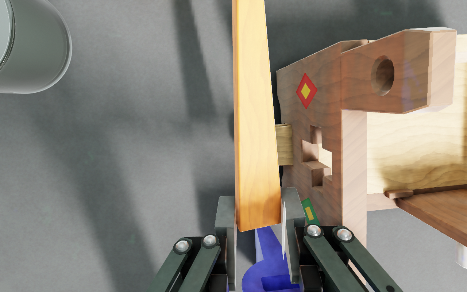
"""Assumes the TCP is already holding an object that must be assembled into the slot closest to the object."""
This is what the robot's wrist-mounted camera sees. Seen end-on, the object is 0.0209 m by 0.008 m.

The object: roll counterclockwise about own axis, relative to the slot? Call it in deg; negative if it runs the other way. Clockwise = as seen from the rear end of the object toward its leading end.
8
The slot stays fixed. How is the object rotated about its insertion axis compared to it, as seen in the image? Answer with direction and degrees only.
counterclockwise 8 degrees
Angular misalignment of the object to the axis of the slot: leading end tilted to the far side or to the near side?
Far side
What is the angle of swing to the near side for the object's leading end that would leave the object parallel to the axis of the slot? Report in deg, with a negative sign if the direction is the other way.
12
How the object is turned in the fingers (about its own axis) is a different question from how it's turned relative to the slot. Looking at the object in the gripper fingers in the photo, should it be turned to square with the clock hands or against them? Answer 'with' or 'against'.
with
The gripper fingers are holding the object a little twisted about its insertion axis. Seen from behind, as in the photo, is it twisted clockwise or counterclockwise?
Counterclockwise
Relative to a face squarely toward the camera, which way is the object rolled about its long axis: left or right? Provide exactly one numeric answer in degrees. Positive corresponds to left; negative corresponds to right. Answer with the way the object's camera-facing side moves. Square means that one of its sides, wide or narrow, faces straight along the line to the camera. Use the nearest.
-16
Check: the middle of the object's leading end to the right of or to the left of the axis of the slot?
Left
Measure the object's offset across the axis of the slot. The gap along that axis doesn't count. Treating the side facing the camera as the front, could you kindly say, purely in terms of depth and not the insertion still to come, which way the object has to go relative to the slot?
Toward the back
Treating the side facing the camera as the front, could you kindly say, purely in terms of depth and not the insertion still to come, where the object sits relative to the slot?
In front of it
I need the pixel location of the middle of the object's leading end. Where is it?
(259, 223)
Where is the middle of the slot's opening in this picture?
(285, 281)
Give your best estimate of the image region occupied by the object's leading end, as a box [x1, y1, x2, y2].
[235, 213, 284, 233]
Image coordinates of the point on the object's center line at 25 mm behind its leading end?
(256, 175)
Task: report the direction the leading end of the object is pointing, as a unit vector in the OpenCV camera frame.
[0.08, 0.93, 0.37]
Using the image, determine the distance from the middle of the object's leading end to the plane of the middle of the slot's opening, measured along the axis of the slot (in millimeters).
33.0
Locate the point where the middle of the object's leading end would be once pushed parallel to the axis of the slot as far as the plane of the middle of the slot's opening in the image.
(262, 287)
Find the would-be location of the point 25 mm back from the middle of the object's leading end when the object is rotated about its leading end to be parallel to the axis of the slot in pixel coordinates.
(256, 170)
